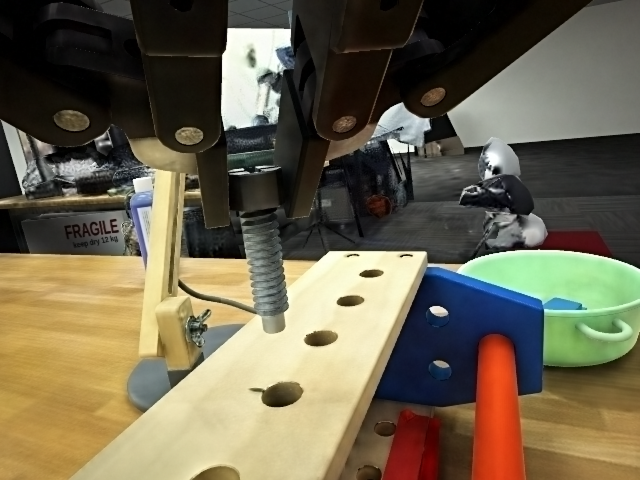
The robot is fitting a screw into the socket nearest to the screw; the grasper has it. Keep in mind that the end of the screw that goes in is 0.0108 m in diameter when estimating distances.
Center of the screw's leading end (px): (274, 329)
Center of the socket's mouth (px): (281, 393)
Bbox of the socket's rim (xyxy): [261, 381, 302, 406]
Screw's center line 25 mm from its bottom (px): (264, 255)
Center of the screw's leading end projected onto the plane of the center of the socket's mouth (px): (285, 398)
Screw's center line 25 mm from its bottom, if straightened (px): (263, 255)
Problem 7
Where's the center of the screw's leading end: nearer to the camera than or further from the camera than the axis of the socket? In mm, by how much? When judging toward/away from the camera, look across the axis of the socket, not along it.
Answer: 3 mm nearer
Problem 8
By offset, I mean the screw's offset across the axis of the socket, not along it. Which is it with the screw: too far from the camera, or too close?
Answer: Too close to the camera, 3 mm.
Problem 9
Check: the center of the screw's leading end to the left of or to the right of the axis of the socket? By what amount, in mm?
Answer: 1 mm right
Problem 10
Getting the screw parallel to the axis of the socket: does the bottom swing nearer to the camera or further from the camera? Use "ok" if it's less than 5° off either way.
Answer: ok
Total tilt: 2°
